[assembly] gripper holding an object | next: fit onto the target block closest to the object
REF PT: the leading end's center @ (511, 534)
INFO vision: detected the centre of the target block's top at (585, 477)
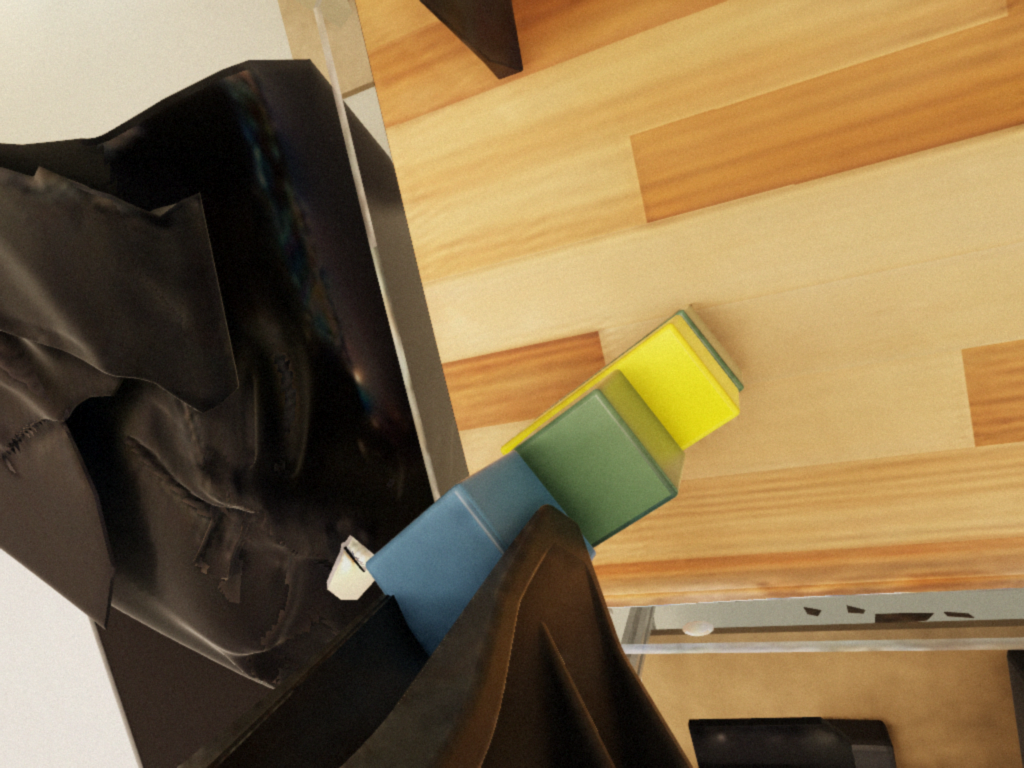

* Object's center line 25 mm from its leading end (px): (462, 580)
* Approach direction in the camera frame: [0.32, -0.19, 0.93]
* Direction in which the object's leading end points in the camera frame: [0.38, -0.13, 0.91]
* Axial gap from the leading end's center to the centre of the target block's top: 4.1 mm
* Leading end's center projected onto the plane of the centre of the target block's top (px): (517, 527)
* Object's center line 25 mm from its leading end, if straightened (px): (469, 588)
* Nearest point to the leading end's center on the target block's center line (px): (581, 483)

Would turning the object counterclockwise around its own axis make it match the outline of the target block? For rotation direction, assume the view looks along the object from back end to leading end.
No

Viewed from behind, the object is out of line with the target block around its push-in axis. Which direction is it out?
Counterclockwise

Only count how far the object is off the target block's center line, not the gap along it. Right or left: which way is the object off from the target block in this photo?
It's off to the left.

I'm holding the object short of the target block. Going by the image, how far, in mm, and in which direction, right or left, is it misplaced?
16.1 mm, left

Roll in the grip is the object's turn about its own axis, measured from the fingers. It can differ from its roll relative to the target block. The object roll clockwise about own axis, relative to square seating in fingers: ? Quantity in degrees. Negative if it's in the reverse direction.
-13

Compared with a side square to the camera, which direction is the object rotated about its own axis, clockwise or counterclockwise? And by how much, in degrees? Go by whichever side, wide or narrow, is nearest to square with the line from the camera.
Clockwise, 4 deg

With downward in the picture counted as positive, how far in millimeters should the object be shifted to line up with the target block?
-14.4 mm

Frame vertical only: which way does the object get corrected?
Toward the top

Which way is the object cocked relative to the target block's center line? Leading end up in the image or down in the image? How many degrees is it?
Down, 3 deg

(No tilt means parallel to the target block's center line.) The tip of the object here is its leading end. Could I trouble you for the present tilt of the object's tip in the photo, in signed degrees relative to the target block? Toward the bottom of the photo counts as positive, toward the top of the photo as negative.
+3°

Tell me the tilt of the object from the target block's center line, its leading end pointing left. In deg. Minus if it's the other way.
-4

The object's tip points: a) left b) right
b
